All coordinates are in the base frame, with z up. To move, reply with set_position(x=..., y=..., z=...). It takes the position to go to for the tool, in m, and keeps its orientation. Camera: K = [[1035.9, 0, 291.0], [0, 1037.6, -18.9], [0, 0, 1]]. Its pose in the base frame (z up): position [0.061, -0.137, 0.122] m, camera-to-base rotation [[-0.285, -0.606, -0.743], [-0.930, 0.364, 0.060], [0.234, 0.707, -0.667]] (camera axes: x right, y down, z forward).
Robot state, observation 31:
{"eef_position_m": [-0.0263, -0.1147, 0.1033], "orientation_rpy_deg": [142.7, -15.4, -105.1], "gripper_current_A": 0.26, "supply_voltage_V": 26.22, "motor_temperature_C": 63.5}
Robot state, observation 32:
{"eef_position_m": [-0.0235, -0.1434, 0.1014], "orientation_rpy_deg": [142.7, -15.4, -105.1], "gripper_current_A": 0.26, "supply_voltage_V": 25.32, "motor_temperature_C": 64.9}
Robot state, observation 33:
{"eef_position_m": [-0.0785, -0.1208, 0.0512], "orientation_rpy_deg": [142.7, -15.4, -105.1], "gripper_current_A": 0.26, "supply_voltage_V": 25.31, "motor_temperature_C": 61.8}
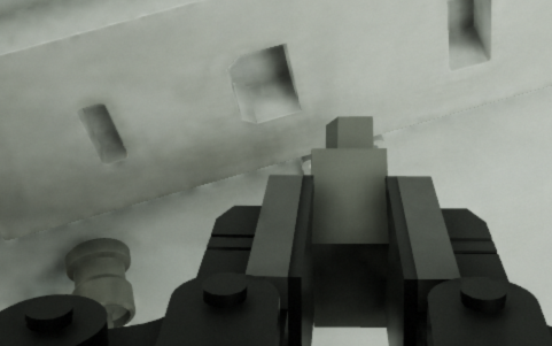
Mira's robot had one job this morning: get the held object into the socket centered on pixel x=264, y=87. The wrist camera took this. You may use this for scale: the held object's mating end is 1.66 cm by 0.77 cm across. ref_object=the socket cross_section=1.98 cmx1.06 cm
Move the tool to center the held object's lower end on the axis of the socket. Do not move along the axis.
set_position(x=-0.0709, y=-0.1108, z=0.0512)
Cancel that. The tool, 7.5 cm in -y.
set_position(x=-0.0785, y=-0.1958, z=0.0512)
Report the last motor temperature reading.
61.8 C
